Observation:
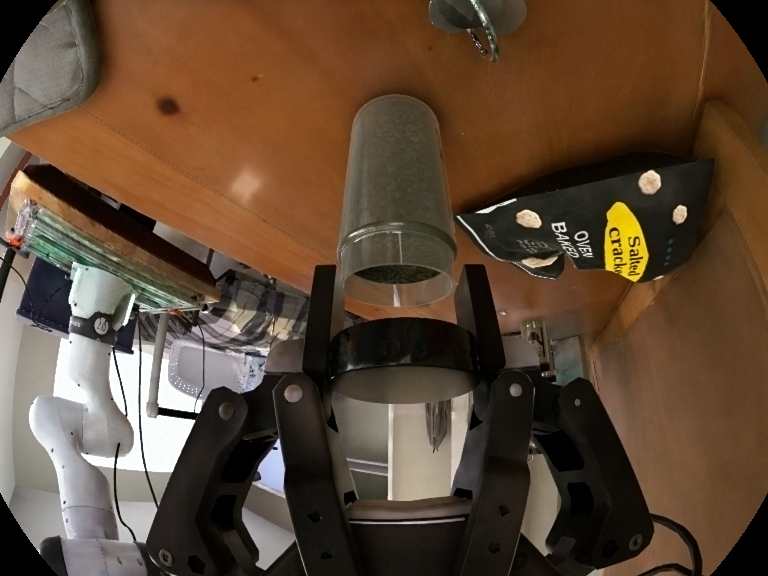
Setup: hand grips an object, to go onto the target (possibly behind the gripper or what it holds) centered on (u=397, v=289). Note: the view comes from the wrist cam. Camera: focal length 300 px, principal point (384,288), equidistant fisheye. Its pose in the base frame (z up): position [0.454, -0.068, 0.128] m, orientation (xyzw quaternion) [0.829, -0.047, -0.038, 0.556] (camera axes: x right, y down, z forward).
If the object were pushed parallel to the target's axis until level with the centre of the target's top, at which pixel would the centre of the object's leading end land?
(402,282)
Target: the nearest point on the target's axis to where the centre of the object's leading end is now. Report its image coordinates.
(397,353)
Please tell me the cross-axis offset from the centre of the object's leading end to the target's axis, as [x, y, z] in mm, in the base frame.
[-2.2, -5.2, 0.0]
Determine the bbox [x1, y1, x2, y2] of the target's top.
[339, 263, 455, 307]
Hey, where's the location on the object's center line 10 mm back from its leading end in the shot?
(403,382)
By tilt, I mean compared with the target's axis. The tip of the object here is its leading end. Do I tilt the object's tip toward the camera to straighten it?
Yes.
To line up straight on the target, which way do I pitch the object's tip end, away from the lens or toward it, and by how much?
Toward the lens, 11°
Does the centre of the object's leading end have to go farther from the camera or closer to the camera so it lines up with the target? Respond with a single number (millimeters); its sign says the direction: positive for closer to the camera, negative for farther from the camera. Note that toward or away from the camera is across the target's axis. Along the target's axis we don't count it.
-5.4
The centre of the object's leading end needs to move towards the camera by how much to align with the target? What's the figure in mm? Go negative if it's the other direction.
-5.4
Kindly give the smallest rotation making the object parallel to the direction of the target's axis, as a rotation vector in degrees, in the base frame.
[11, -1, 0]
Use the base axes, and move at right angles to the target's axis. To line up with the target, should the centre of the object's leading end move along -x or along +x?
-x
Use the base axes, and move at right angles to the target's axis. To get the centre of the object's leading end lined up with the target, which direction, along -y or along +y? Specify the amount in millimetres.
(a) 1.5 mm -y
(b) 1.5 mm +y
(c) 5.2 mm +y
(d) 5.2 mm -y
d
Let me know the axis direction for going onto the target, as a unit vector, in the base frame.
[0.00, 0.00, -1.00]
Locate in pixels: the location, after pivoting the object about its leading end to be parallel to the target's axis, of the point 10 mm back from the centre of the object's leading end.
(403,383)
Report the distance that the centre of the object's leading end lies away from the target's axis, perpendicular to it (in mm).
5.7
